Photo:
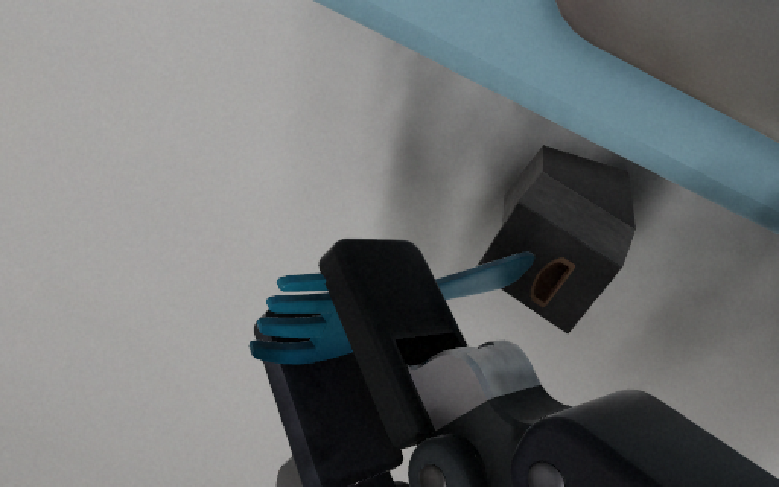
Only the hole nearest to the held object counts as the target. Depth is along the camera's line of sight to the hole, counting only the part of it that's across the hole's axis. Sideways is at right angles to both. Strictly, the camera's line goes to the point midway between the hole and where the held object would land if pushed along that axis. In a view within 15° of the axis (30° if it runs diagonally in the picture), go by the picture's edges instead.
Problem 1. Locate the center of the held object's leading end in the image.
[527, 264]

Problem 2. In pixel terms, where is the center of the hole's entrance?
[548, 280]

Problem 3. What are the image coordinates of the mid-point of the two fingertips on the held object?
[332, 282]

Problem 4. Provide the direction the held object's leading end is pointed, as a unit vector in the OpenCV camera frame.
[0.61, -0.08, 0.79]

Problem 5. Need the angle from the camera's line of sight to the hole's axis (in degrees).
30 degrees

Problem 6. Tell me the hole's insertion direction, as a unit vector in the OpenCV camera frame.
[0.45, -0.39, 0.81]

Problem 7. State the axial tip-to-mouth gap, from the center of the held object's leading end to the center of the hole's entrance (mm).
2.6 mm

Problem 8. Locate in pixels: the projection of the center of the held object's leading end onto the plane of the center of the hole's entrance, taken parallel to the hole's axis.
[530, 260]

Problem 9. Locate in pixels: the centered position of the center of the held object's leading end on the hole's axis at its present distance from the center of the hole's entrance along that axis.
[546, 284]

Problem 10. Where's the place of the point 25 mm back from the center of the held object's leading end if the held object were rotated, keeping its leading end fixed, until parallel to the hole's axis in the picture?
[504, 300]

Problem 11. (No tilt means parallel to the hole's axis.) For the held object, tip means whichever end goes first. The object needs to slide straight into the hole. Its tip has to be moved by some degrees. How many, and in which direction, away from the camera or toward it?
11 degrees, toward the camera.

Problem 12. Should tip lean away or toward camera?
toward

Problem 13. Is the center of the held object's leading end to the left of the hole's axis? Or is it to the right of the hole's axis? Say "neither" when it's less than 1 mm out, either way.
left

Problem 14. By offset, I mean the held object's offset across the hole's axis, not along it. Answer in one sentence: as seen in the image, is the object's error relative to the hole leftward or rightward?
Its error is leftward.

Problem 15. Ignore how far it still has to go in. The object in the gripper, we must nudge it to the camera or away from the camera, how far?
Away from the camera, 2.9 mm.

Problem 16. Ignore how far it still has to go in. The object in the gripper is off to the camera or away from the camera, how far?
To the camera, 2.9 mm.

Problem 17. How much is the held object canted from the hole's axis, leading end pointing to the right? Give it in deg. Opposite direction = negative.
17

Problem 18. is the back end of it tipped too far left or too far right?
left
